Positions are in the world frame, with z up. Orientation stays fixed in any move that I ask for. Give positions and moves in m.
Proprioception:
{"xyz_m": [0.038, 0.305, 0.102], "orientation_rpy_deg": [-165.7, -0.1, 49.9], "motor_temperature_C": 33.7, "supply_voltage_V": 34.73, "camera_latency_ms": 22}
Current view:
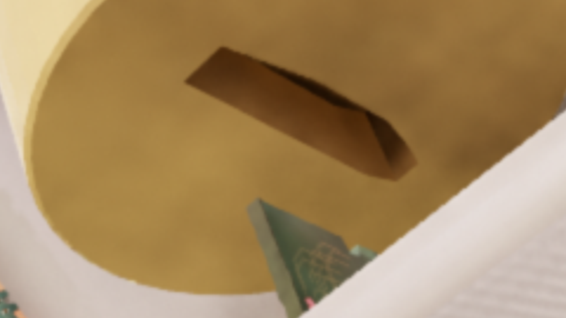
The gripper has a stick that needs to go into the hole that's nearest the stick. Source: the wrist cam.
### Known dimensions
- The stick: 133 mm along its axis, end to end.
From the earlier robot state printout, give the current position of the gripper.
[0.038, 0.305, 0.102]
